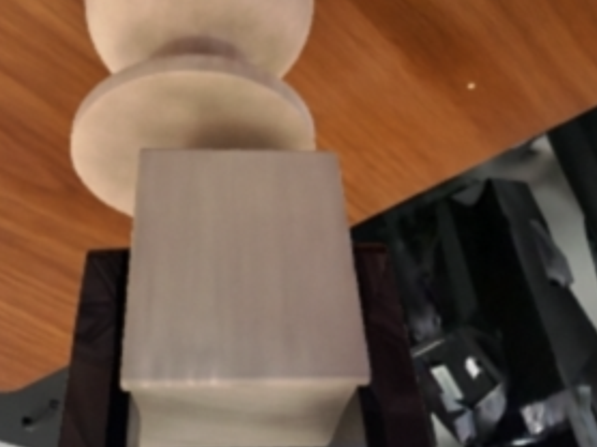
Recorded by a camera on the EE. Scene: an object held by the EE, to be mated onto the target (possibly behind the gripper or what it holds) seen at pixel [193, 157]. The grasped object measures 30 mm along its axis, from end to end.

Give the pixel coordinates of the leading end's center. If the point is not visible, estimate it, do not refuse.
[231, 197]

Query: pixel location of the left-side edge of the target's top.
[69, 157]

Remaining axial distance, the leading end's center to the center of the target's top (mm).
9 mm

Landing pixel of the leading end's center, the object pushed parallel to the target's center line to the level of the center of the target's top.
[230, 147]

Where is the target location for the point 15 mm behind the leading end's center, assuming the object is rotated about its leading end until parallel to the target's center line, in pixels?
[231, 292]

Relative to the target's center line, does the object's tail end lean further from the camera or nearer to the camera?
further

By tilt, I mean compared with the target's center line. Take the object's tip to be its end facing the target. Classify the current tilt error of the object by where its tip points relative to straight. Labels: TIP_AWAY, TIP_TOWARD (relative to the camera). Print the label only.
TIP_TOWARD

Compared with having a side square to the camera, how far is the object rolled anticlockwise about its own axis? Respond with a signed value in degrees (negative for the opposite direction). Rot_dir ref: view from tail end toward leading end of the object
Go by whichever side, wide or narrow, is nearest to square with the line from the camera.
-5

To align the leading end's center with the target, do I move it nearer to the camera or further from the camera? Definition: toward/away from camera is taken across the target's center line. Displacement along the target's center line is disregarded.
further

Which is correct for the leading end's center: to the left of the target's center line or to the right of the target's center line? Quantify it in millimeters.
6 mm right

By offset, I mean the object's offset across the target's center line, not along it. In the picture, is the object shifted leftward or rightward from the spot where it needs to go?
It's shifted rightward.

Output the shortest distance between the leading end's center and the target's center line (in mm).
7
